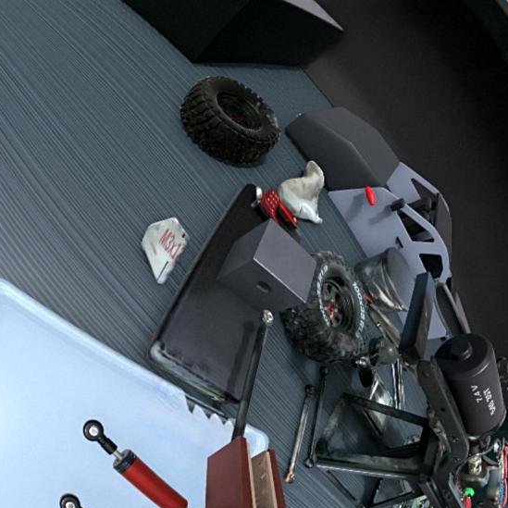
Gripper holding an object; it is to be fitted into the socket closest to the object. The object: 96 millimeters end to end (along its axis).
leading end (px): [266, 312]
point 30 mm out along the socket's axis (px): [249, 327]
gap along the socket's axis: 15.8 mm
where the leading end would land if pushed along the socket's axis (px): [273, 291]
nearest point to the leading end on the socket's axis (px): [256, 307]
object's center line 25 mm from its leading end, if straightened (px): [254, 347]
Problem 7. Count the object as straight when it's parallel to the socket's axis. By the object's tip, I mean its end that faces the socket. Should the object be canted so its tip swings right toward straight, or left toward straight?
Right
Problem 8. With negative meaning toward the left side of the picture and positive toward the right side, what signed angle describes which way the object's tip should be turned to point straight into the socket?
+4°
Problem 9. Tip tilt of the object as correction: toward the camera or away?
As correction, the tip should be tilted 7° toward the camera.
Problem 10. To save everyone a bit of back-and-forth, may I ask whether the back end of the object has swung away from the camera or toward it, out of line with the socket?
Toward
